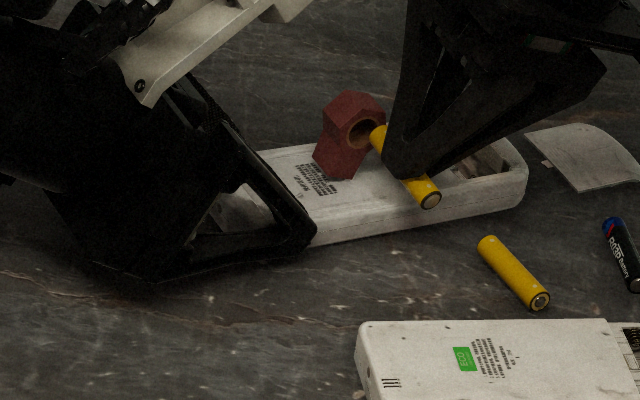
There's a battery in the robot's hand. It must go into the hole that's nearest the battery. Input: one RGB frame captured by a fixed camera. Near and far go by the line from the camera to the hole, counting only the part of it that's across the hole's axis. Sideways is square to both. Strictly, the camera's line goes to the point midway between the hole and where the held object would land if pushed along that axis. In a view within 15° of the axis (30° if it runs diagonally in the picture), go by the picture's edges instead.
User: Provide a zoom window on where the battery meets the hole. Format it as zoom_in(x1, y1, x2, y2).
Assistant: zoom_in(330, 90, 440, 200)
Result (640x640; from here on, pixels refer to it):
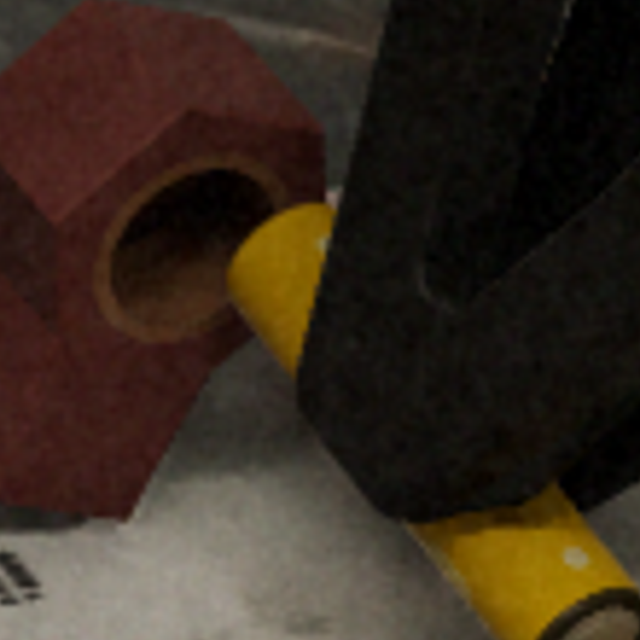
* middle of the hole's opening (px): (192, 248)
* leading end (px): (276, 243)
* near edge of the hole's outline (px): (148, 198)
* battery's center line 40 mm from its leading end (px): (570, 619)
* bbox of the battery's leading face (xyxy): [215, 190, 336, 296]
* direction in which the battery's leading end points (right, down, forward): [-0.50, -0.67, 0.55]
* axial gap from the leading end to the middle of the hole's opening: 3 mm
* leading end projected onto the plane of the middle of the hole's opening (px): (255, 220)
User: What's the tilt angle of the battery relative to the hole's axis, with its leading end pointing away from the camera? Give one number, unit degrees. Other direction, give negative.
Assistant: -11
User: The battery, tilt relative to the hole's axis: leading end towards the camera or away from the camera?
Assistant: towards
